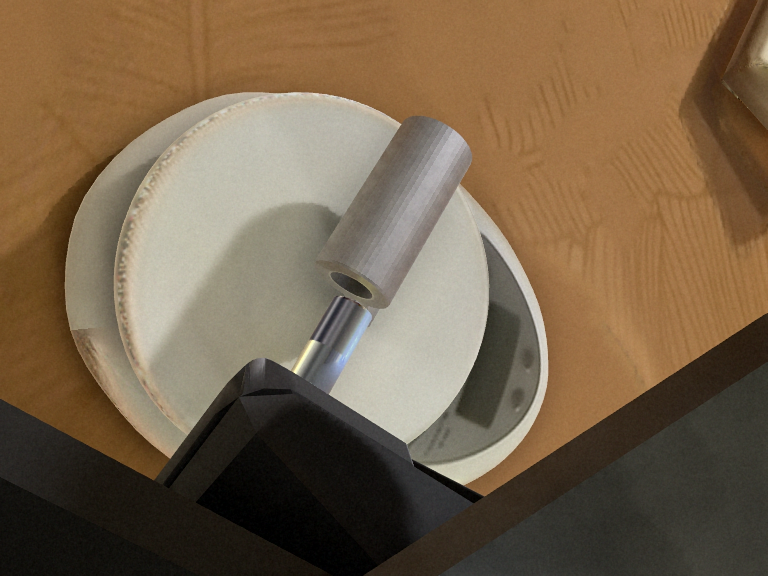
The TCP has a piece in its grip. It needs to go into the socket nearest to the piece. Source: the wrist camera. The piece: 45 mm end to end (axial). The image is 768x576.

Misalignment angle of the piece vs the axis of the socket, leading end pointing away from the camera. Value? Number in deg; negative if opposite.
1
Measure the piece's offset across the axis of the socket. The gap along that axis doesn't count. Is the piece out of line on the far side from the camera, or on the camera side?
On the camera side, 8.3 mm.
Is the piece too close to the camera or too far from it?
Too close
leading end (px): (355, 302)
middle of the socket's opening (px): (350, 285)
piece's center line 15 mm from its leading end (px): (322, 359)
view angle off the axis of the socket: 74°
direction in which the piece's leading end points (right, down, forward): [0.47, -0.83, 0.31]
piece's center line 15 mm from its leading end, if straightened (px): (321, 358)
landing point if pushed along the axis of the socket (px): (366, 283)
